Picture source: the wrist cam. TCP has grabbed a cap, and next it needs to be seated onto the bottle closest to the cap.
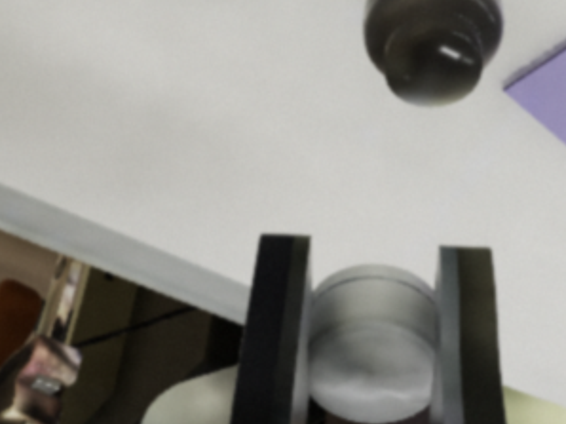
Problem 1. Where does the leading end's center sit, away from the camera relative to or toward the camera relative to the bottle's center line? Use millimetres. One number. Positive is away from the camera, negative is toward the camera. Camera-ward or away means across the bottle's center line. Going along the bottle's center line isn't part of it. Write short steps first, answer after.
Leading end at (374, 316), bottle at (433, 72)
Gap along the axis ≈ 39.5 mm
Pushed straight on, it lands at (379, 134)
Its miss has a component of 60.9 px away from the camera
Scale that way ≈ 4.26 px/mm
Offset = 60.9 / 4.26 = 14.3 mm
So: 14.3
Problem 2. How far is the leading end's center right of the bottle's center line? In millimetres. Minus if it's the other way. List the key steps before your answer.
Leading end at (374, 316), bottle at (433, 72)
Gap along the axis ≈ 39.5 mm
Pushed straight on, it lands at (379, 134)
Its miss has a component of 52.5 px left
Scale that way ≈ 5.81 px/mm
Offset = 52.5 / 5.81 = 9.0 mm
So: -9.0
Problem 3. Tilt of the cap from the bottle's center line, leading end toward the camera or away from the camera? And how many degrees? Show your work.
If it were straight, the cap would be seen about 56° from end-on
It's seen about 41° from end-on
Its tail end leans 56 - 41 = 15° toward the camera, so its leading end points away from the camera
So: 15° away
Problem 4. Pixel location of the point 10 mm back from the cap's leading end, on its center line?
(372, 360)
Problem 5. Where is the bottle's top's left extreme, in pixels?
(384, 73)
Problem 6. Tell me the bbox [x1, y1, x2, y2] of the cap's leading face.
[306, 262, 443, 365]
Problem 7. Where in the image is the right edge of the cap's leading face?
(443, 317)
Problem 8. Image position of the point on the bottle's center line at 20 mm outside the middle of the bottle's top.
(434, 160)
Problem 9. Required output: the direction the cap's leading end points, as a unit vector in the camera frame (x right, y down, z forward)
[0.11, -0.64, 0.76]
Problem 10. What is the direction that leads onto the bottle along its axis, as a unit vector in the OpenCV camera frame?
[0.08, -0.82, 0.56]
